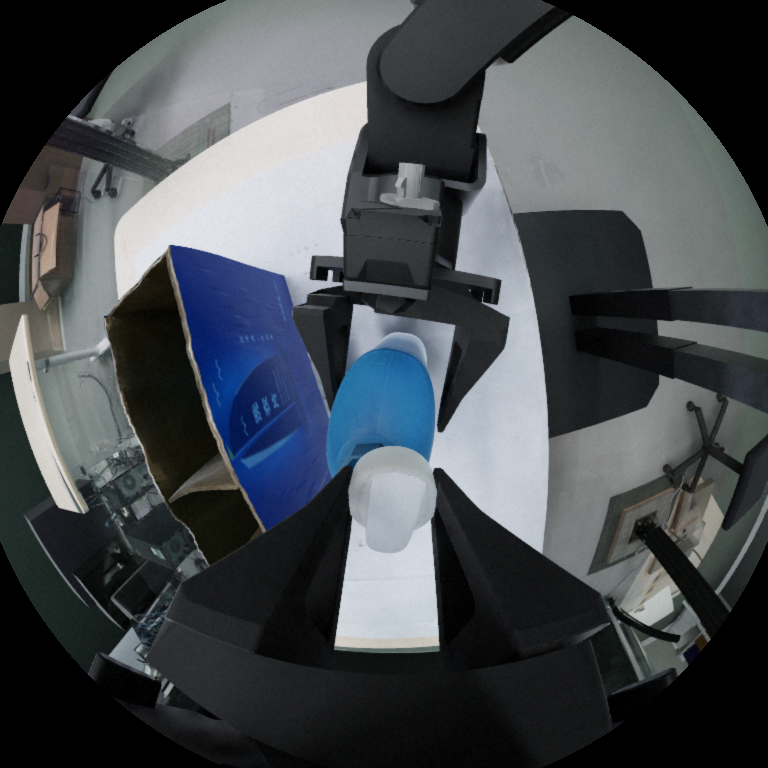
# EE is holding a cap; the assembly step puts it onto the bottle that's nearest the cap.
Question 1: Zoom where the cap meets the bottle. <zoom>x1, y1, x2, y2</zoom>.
<zoom>280, 380, 470, 570</zoom>
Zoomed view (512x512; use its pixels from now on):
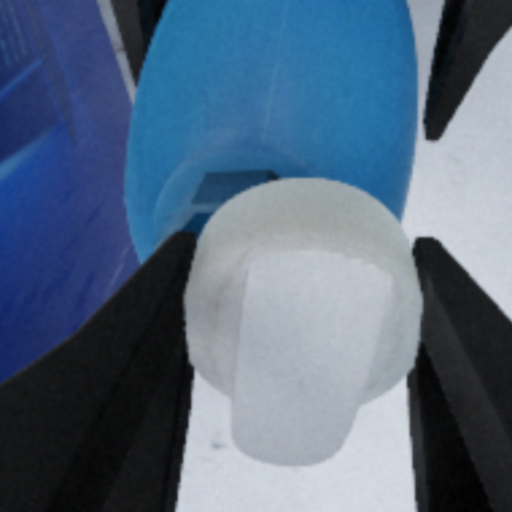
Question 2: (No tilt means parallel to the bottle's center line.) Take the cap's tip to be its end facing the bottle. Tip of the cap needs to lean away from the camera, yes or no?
Yes
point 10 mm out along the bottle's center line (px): (226, 313)
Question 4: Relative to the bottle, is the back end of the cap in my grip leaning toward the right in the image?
Yes
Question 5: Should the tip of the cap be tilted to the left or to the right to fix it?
The tip should be tilted to the right.
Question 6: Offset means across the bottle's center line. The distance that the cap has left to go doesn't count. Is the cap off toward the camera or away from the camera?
toward the camera
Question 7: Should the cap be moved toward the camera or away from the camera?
away from the camera
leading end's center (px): (303, 270)
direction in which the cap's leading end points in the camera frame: [0.03, -0.30, 0.95]
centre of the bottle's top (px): (238, 275)
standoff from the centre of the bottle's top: 2.4 mm
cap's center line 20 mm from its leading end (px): (301, 365)
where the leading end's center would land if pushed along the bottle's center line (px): (304, 262)
